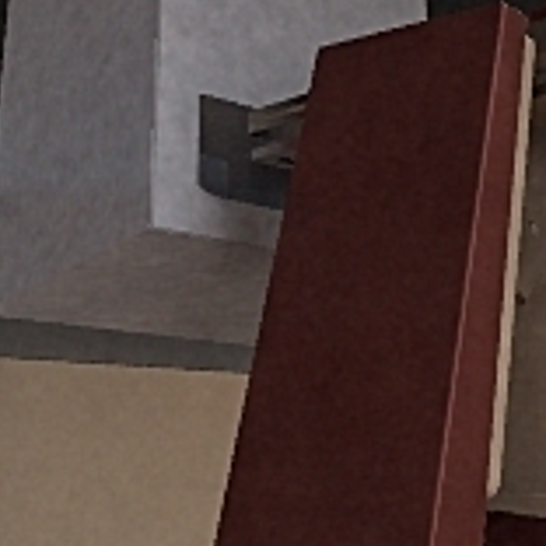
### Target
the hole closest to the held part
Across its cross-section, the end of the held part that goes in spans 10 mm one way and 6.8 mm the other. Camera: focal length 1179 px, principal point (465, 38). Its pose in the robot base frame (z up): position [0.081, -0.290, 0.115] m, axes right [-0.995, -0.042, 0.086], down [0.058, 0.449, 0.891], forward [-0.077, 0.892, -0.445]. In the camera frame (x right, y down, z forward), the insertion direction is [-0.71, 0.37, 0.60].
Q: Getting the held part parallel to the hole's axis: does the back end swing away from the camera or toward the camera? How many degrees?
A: 0 deg
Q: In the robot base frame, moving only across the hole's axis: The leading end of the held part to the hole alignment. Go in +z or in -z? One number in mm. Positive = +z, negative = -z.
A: -0.1
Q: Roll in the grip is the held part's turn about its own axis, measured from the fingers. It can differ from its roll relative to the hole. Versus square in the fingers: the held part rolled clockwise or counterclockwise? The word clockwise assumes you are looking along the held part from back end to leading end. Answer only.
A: Counterclockwise
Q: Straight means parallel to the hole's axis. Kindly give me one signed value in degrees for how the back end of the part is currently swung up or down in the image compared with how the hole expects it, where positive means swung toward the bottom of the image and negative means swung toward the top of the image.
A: +9°
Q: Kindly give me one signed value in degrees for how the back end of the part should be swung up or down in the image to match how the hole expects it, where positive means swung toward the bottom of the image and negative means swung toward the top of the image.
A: -9°
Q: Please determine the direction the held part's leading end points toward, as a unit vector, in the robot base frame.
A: [0.74, 0.66, -0.12]
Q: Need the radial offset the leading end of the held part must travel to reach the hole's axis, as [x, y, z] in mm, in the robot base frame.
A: [0.1, -0.1, -0.1]
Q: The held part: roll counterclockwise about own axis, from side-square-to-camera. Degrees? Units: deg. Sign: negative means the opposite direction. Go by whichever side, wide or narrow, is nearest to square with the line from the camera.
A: -22
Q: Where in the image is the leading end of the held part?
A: (278, 144)
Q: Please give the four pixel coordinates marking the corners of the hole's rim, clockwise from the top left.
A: (198, 92), (304, 121), (306, 216), (196, 192)
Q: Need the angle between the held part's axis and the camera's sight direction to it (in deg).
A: 44 deg
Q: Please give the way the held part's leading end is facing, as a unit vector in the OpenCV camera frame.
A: [-0.77, 0.23, 0.59]
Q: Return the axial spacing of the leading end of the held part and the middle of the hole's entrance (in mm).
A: 4.5 mm
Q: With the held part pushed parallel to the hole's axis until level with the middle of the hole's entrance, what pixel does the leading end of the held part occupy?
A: (254, 156)
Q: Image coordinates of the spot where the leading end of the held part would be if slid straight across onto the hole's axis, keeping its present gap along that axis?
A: (277, 142)
